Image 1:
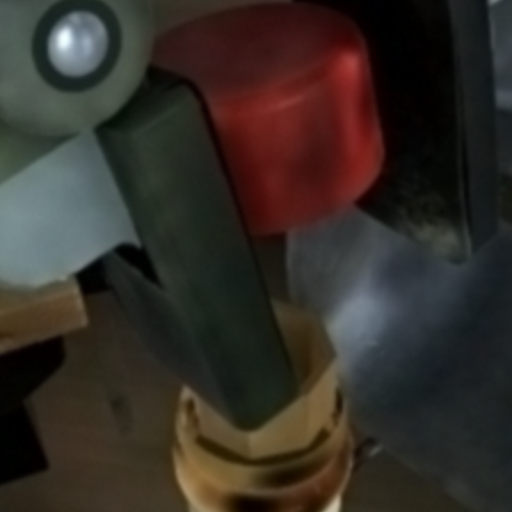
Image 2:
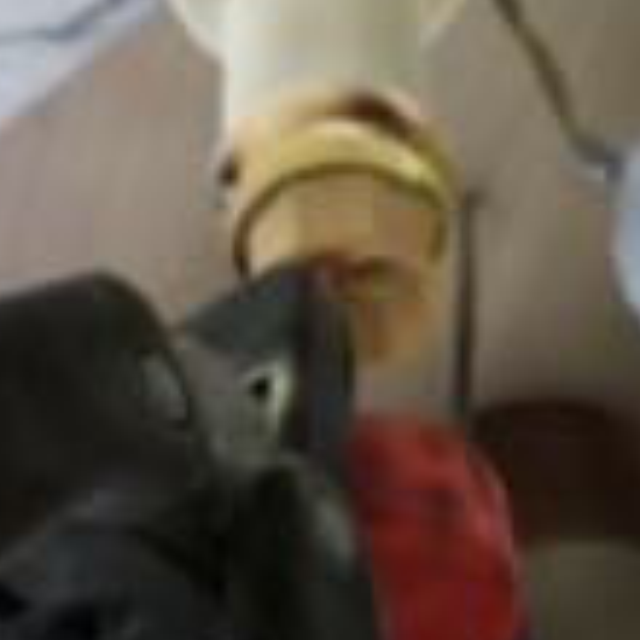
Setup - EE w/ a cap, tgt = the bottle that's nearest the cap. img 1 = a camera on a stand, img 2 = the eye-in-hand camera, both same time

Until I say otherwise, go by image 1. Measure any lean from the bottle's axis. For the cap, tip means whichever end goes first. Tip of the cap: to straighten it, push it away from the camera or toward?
Toward
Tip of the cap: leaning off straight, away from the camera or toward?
Away
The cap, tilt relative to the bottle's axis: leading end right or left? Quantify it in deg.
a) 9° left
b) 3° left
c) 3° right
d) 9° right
d
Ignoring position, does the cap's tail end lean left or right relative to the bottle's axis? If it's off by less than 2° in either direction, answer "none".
Left
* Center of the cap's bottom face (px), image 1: (266, 164)
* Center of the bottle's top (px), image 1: (259, 348)
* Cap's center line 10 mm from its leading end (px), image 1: (244, 81)
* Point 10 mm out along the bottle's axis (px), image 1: (255, 288)
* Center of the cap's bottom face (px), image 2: (366, 523)
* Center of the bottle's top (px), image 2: (347, 309)
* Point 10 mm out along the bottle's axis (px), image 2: (354, 377)
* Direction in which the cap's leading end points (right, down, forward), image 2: [-0.11, -0.42, 0.90]
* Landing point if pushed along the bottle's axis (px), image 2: (347, 325)
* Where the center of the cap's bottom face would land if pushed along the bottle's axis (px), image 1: (276, 347)
